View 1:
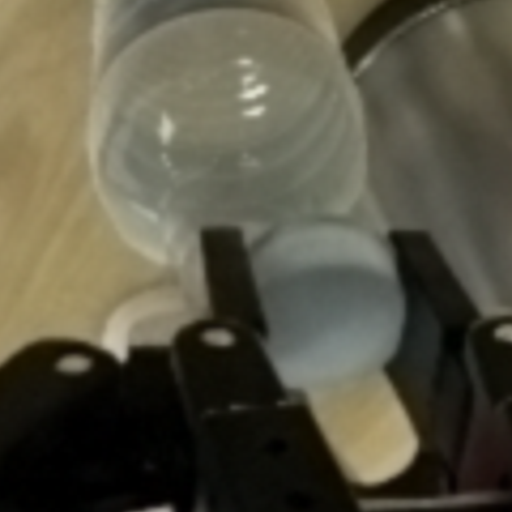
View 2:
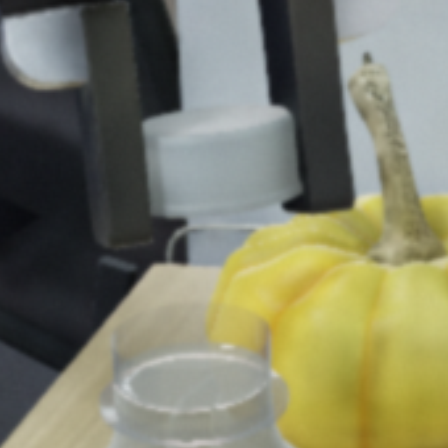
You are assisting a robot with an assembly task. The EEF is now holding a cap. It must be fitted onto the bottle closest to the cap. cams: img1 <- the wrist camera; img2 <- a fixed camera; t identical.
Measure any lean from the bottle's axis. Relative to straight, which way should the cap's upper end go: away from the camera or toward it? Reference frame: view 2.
Its upper end should go toward the camera.
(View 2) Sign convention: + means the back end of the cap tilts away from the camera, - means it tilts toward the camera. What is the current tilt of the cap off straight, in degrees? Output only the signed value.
+7
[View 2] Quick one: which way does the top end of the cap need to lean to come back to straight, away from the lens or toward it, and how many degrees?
Toward the lens, 7°
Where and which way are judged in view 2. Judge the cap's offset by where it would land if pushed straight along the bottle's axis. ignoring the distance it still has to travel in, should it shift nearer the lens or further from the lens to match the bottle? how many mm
nearer the lens, 19.5 mm
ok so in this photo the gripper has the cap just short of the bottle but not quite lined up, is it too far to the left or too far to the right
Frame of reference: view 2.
too far to the right
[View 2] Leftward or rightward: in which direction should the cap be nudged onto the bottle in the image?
Leftward
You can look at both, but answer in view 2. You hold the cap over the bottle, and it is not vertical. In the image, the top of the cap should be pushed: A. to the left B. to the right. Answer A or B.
B
